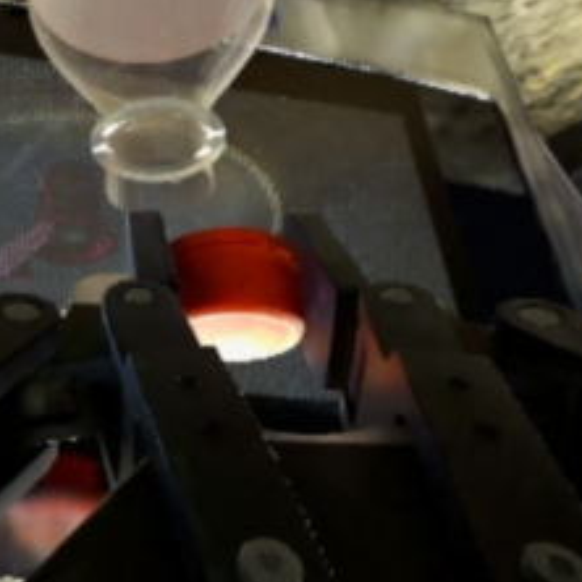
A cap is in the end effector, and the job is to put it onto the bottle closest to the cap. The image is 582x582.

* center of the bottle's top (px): (157, 145)
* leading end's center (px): (224, 262)
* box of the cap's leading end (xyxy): [154, 227, 297, 291]
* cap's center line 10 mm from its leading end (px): (228, 306)
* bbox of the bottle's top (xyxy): [90, 102, 225, 183]
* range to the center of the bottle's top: 18.6 cm
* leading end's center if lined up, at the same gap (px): (164, 278)
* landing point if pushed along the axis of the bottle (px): (210, 126)
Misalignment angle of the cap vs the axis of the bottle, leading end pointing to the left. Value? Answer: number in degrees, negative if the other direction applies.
-1
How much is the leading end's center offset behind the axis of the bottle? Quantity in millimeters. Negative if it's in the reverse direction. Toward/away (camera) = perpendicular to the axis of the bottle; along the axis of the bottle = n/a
-5.8
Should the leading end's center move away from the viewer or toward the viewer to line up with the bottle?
away
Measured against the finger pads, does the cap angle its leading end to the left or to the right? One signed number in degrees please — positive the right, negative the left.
1
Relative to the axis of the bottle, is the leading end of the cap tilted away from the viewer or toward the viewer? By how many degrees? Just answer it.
0°
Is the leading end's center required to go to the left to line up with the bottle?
yes
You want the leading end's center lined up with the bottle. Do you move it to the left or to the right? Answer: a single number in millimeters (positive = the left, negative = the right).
13.0
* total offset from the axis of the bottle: 14.2 mm
